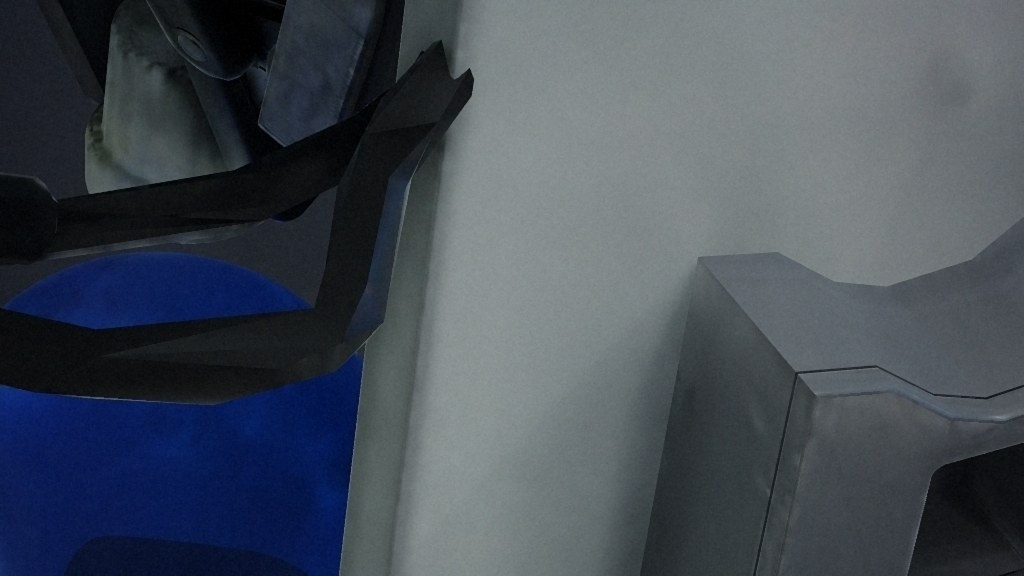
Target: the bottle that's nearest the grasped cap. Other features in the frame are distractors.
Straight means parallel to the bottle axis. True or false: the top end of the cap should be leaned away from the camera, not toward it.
True

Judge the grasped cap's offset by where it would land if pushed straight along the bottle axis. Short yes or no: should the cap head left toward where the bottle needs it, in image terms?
Yes

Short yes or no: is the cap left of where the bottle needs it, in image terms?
No

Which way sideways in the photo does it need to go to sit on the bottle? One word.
left

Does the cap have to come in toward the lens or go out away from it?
in
